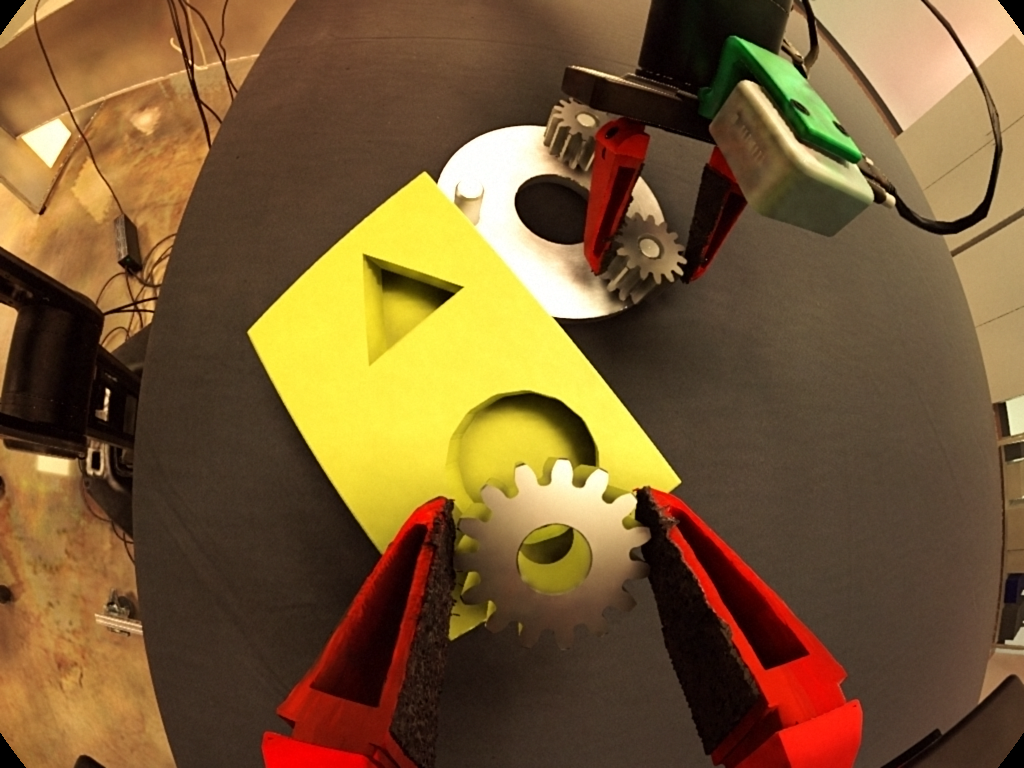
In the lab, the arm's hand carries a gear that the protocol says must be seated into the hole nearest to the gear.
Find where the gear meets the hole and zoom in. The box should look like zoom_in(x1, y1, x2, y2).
zoom_in(300, 288, 780, 768)
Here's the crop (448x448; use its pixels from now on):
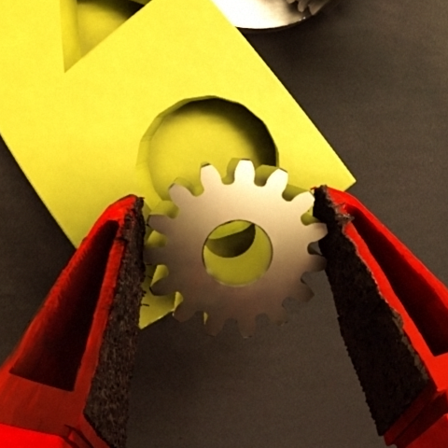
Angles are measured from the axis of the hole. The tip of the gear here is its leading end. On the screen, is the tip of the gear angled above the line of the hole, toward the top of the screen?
No
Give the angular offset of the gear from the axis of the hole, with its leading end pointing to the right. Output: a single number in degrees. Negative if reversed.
-7
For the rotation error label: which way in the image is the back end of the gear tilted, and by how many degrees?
Right, 7°
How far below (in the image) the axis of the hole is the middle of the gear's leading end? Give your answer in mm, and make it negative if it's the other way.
+17.3
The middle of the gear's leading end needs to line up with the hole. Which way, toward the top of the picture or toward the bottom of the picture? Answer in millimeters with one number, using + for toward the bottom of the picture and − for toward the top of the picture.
-17.3
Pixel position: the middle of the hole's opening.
(206, 168)
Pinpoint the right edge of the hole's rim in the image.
(280, 168)
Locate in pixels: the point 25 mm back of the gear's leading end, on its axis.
(237, 253)
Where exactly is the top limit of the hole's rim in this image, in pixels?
(206, 94)
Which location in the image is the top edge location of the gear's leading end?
(228, 157)
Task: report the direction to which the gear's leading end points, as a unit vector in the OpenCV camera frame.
[0.00, 0.16, 0.99]
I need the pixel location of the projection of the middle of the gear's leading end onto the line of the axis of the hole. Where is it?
(203, 171)
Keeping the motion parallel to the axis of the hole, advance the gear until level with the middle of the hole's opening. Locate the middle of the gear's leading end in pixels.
(230, 225)
